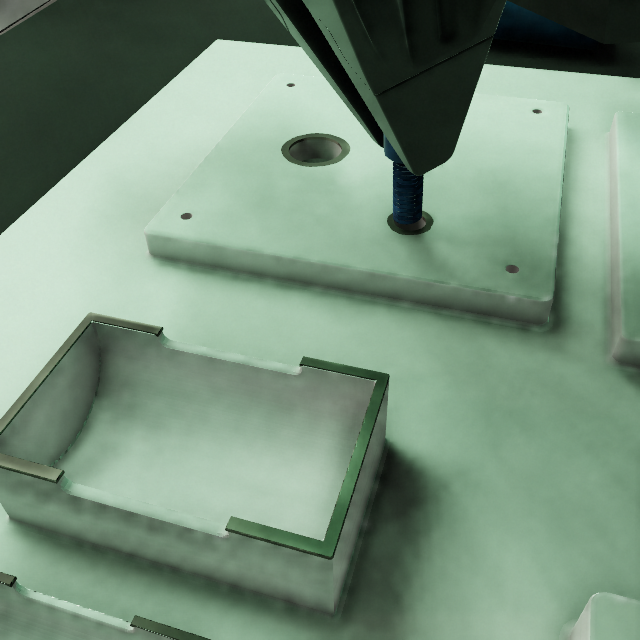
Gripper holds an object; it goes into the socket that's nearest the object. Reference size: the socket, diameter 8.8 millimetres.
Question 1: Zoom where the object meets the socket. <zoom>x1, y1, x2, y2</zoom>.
<zoom>340, 140, 460, 260</zoom>
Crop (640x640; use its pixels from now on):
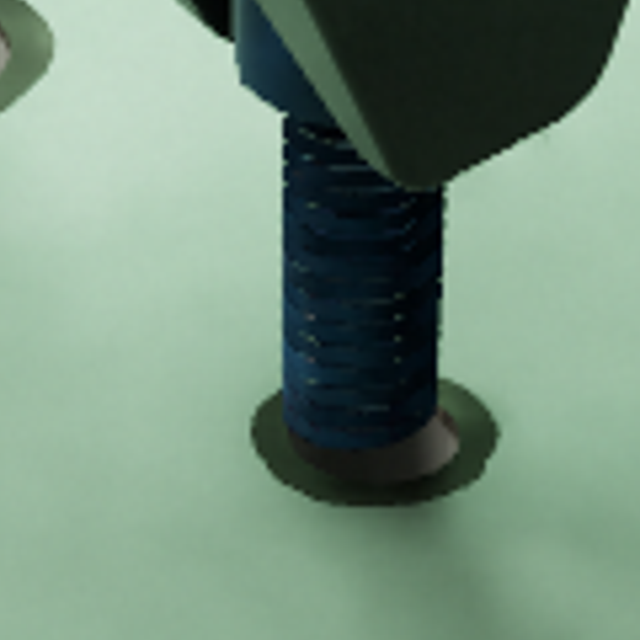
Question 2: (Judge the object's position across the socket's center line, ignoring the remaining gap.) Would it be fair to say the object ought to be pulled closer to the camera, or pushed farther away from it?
pushed
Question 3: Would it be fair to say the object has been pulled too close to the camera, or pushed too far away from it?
pulled
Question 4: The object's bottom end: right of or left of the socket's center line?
Left
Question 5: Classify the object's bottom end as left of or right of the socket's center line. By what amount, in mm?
Left, 0.8 mm
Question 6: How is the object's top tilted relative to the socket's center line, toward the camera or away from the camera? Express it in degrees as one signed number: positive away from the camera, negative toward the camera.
-3
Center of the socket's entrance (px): [373, 433]
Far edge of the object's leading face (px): [362, 359]
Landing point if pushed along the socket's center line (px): [355, 452]
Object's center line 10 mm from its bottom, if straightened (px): [372, 234]
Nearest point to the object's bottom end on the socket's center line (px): [377, 387]
